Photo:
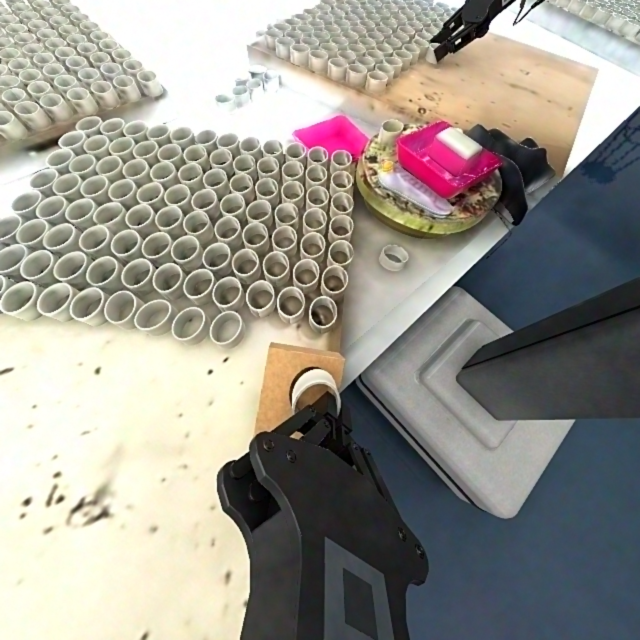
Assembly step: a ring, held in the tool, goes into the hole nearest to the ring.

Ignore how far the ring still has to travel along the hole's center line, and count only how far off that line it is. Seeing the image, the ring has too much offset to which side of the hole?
The right
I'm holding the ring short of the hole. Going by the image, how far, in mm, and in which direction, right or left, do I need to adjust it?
2 mm, left
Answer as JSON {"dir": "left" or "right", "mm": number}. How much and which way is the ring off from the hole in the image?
{"dir": "right", "mm": 2}
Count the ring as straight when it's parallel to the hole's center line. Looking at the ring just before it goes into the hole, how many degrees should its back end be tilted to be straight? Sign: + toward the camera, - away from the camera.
+7.6°
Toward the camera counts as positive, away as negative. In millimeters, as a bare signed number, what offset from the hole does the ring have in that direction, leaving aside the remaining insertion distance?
2
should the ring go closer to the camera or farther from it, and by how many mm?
farther from the camera, 2 mm
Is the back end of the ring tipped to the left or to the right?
left
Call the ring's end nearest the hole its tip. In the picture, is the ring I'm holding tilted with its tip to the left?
No
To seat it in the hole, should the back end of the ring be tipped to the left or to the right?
right
